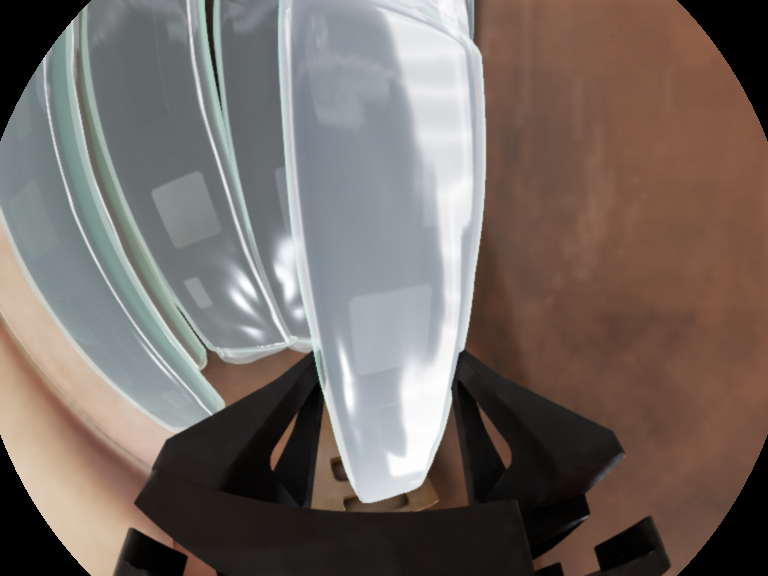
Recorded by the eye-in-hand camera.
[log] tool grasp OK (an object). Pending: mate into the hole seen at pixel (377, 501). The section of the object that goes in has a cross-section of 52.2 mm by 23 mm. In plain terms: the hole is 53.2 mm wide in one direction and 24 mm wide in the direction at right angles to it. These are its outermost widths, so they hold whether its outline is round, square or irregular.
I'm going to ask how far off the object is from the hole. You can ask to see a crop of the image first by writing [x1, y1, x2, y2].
[280, 286, 570, 576]
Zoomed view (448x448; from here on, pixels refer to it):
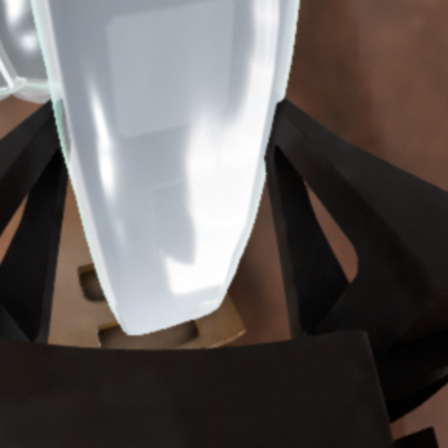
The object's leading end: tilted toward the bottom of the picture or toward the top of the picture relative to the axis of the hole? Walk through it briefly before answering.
Leading end at [168, 307]
50 mm back along its center line: [167, 266]
If it were straight, that would be at [177, 280]
The difference has a component of 14.5 px toward the top of the picture
At about 2.22 px/mm, that's 14.5 / 2.22 = 6.5 mm
Its back end leans asin(6.5 / 50) = 7° that way, so its leading end points toward the bottom of the picture
Answer: Down
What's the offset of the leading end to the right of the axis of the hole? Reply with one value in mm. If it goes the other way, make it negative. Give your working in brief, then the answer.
Leading end at [168, 307], hole at [149, 333]
Gap along the axis ≈ 15.0 mm
Pushed straight in, it lands at [166, 313]
Its miss has a component of 16.6 px to the right
Scale that way ≈ 1.93 px/mm
Offset = 16.6 / 1.93 = 8.6 mm
Answer: +8.6
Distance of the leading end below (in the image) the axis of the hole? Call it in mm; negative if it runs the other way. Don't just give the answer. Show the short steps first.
Leading end at [168, 307], hole at [149, 333]
Gap along the axis ≈ 15.0 mm
Pushed straight in, it lands at [166, 313]
Its miss has a component of 19.9 px toward the top of the picture
Scale that way ≈ 1.73 px/mm
Offset = 19.9 / 1.73 = 11.5 mm
Answer: -11.5
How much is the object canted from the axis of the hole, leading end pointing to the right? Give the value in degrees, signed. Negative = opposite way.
+4
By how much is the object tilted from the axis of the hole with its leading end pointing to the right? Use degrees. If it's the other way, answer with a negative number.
+4
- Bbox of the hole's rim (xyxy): [95, 299, 201, 362]
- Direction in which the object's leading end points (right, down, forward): [0.02, 0.87, 0.49]
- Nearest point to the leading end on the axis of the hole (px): [150, 328]
